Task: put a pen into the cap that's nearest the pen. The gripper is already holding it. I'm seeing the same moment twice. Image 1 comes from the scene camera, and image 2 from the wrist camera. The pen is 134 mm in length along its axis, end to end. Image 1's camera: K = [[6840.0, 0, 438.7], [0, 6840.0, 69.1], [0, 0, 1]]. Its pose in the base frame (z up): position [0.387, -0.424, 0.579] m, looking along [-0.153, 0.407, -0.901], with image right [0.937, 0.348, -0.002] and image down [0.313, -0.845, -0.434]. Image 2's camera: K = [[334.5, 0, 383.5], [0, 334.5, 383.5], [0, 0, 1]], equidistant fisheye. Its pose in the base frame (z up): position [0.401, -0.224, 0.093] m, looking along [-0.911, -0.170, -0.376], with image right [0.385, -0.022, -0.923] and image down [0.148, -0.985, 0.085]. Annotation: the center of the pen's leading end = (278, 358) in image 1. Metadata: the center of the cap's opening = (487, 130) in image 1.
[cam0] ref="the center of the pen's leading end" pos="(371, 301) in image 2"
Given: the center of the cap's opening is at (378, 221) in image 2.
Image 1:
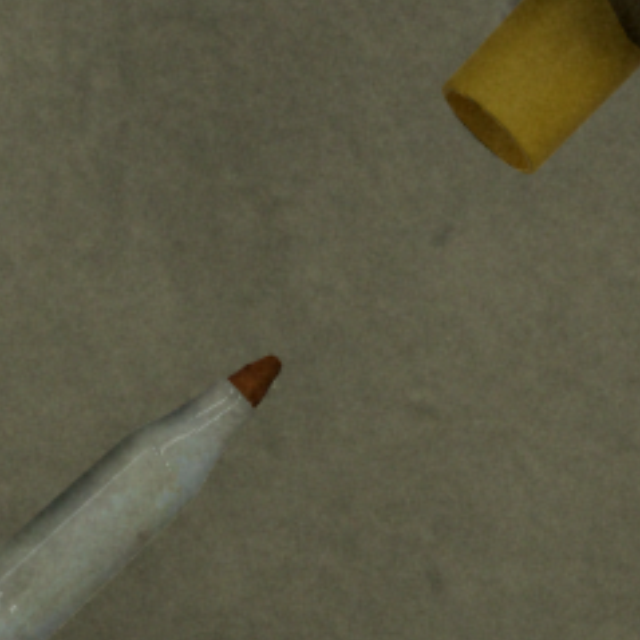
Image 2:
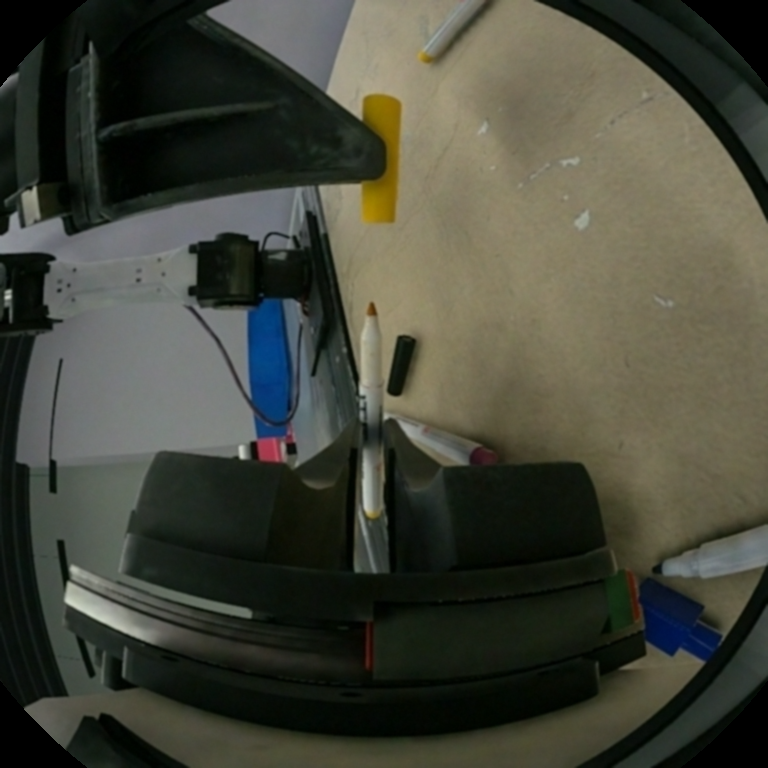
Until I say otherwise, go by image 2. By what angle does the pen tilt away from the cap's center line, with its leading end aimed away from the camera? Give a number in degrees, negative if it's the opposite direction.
-5

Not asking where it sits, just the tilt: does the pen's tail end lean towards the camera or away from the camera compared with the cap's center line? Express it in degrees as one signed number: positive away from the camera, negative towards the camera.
5
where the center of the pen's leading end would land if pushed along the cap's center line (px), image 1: (497, 130)
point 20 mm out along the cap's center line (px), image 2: (377, 280)
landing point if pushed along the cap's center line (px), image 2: (373, 222)
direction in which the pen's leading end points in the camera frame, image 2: [0.02, -0.79, -0.61]

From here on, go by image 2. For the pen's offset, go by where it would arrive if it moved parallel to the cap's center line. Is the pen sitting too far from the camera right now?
No

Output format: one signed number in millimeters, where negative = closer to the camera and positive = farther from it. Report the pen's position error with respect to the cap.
-2.1

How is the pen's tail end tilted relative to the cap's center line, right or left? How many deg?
0°

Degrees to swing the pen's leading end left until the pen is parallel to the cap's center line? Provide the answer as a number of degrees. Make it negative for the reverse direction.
0
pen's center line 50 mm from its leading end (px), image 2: (372, 411)
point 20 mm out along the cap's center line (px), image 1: (327, 297)

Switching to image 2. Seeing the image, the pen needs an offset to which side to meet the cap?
The right

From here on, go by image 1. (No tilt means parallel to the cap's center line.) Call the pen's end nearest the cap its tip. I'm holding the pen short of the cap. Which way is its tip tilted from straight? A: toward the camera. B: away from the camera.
A
